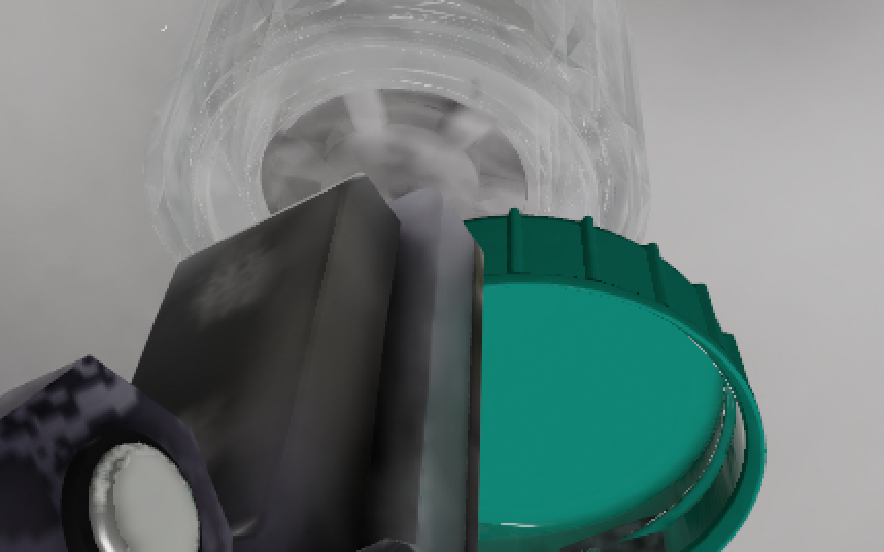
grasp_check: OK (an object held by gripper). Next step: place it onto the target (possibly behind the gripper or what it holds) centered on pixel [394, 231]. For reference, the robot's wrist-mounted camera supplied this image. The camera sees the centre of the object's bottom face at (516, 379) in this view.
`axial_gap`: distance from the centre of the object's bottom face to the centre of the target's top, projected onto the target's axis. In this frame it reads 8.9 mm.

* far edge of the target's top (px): (394, 362)
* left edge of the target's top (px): (189, 220)
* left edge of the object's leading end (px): (301, 368)
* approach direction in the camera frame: [0.04, -0.69, 0.73]
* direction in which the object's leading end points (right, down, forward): [0.03, -0.55, 0.84]
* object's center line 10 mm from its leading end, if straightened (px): (516, 471)
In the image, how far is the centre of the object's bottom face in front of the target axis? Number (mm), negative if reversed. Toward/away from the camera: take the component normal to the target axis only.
-9
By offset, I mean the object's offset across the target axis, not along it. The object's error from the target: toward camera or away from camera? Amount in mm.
Away from camera, 9 mm.
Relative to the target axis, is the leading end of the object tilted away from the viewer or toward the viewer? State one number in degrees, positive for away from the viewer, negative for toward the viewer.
10
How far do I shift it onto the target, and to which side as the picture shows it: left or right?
12 mm to the left
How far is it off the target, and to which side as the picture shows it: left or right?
12 mm to the right
